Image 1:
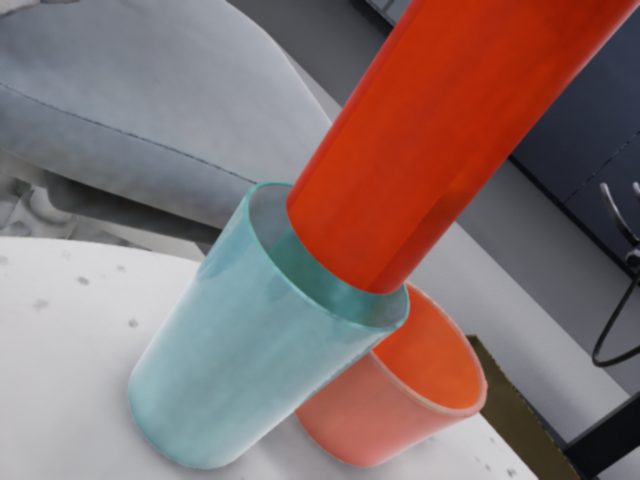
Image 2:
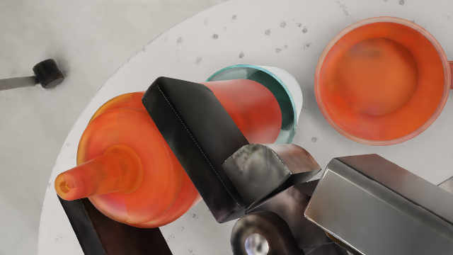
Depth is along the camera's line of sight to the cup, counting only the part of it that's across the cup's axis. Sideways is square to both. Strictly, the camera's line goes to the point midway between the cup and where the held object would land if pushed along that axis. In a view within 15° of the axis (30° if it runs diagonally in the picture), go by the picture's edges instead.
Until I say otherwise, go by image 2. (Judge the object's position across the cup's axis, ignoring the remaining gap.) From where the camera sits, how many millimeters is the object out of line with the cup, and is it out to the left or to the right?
1.4 mm, to the right
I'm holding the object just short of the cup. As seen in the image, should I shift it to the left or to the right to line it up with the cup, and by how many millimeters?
To the left, 1.4 mm
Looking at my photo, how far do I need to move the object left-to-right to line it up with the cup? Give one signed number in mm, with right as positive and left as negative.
-1.4 mm
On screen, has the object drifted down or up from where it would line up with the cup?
Up
